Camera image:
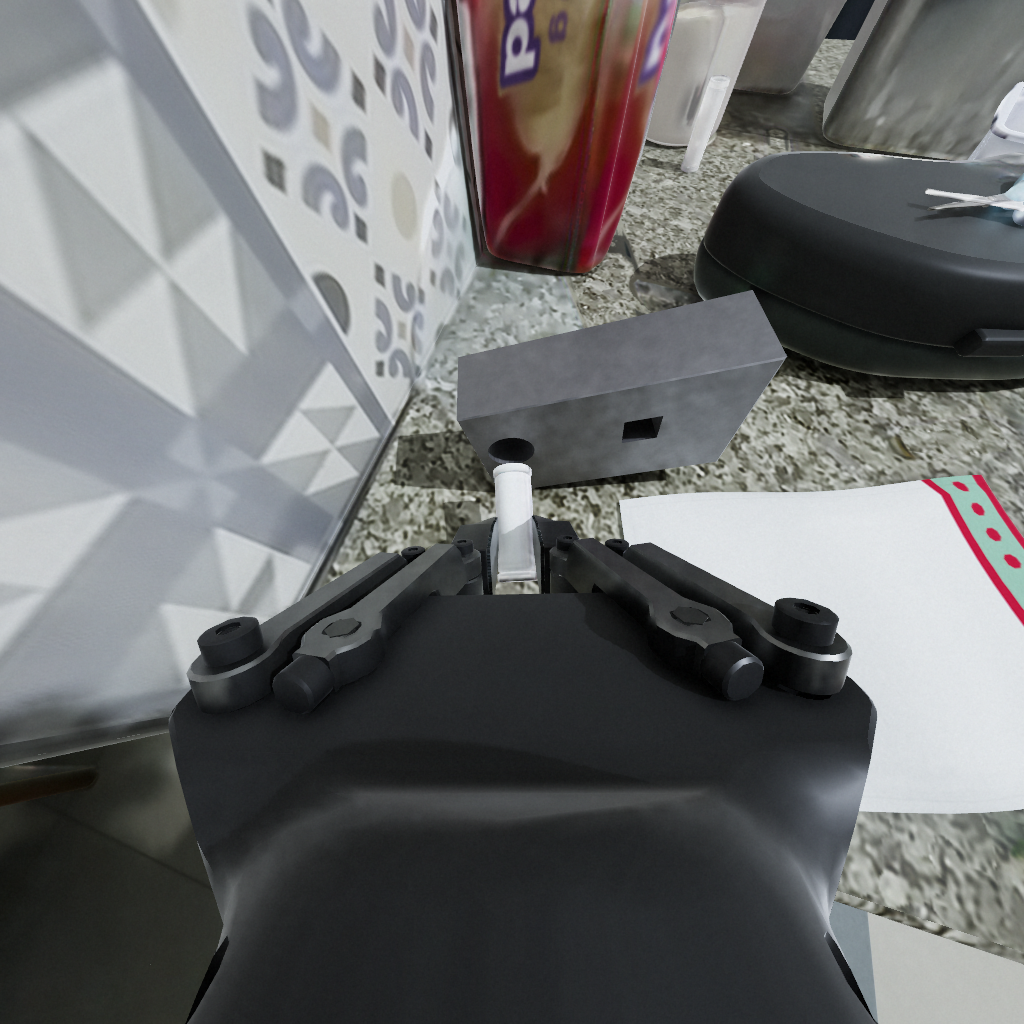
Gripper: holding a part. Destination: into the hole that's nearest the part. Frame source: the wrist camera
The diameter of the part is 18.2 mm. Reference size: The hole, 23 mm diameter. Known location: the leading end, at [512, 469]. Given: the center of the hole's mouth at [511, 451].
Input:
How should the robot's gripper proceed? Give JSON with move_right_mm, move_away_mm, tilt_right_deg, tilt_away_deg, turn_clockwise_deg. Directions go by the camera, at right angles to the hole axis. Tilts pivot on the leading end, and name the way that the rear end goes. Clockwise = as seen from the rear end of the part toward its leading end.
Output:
{"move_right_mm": 0.0, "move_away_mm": -0.4, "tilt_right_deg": 0, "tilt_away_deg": -10, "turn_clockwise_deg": 0}
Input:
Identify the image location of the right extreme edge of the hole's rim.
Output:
[534, 450]
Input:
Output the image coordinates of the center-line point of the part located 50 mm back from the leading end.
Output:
[517, 574]
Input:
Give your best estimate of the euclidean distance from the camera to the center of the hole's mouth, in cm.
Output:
16.4 cm
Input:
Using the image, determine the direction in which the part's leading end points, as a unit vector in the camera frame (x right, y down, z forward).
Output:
[-0.05, -0.97, 0.23]
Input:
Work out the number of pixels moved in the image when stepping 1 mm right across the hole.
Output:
2.0
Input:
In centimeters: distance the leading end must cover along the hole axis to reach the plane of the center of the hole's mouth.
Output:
1.0 cm
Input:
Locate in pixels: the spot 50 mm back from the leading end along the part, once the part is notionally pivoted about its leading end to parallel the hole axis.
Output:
[517, 571]
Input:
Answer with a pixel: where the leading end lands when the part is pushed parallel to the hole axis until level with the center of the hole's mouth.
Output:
[511, 452]
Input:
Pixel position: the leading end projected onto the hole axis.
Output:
[512, 469]
